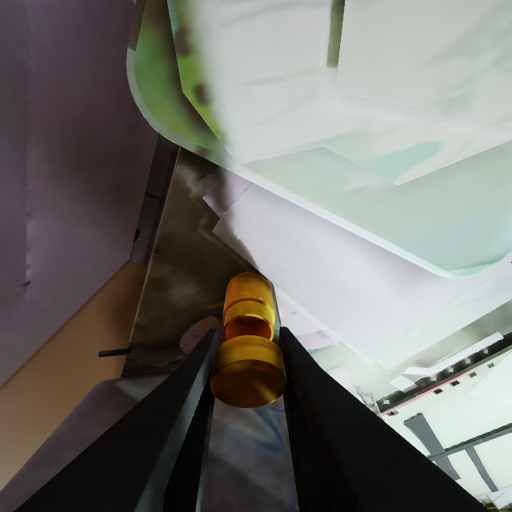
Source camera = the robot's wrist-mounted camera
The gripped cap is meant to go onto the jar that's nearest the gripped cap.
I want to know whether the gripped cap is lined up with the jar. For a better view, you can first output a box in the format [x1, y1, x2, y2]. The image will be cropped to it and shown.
[160, 270, 300, 410]
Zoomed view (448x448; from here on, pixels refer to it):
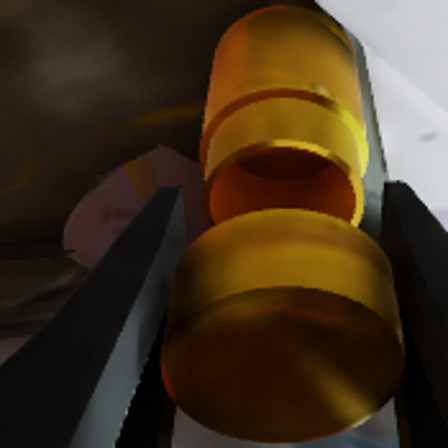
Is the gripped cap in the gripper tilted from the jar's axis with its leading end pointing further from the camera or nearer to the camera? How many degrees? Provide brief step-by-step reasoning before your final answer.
Leading end at (283, 291)
10 mm back along its center line: (283, 364)
If it were straight, that would be at (282, 364)
The difference has a component of 0.3 px further from the camera
At about 5.62 px/mm, that's 0.3 / 5.62 = 0.1 mm
Its rear end leans asin(0.1 / 10) = 1° that way, so its leading end points nearer to the camera
=> 1° nearer
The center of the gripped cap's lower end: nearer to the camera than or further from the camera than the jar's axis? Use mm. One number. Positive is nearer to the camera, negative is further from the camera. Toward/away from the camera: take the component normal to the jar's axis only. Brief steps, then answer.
Leading end at (283, 291), jar at (283, 204)
Gap along the axis ≈ 17.4 mm
Pushed straight on, it lands at (284, 192)
Its miss has a component of 12.0 px nearer to the camera
Scale that way ≈ 5.04 px/mm
Offset = 12.0 / 5.04 = 2.4 mm
=> 2.4
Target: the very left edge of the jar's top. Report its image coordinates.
(200, 203)
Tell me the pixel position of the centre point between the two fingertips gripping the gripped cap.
(283, 217)
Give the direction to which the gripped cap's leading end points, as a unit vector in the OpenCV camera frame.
[-0.03, -0.45, 0.89]
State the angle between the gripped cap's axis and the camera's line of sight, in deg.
51
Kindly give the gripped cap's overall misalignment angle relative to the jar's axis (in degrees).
1
